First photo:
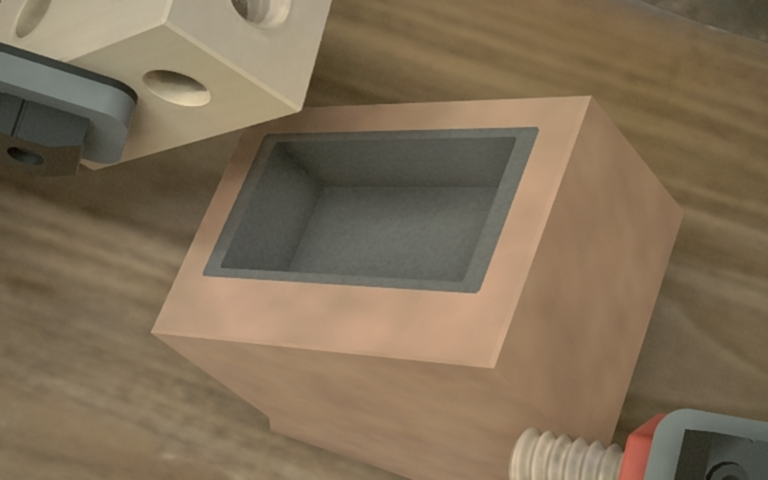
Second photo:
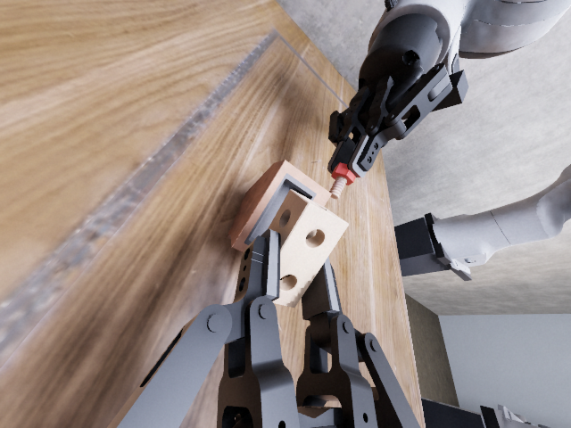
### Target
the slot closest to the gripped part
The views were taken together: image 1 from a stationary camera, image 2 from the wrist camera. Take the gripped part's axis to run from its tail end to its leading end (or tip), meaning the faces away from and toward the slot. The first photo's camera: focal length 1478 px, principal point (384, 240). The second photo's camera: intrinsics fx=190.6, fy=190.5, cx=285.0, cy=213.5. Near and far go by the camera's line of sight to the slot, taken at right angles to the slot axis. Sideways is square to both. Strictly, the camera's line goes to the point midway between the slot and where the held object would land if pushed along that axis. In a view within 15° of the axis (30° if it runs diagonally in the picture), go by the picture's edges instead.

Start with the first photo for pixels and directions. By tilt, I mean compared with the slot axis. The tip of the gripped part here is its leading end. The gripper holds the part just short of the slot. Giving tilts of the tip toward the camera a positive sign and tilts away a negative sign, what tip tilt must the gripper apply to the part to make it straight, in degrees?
-4°
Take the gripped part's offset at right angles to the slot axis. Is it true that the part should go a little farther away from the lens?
No
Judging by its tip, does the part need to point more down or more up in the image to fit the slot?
down
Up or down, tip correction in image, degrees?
Down 9°
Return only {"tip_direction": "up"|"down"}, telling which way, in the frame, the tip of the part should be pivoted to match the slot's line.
{"tip_direction": "down"}
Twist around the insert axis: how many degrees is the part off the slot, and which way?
5°, counterclockwise
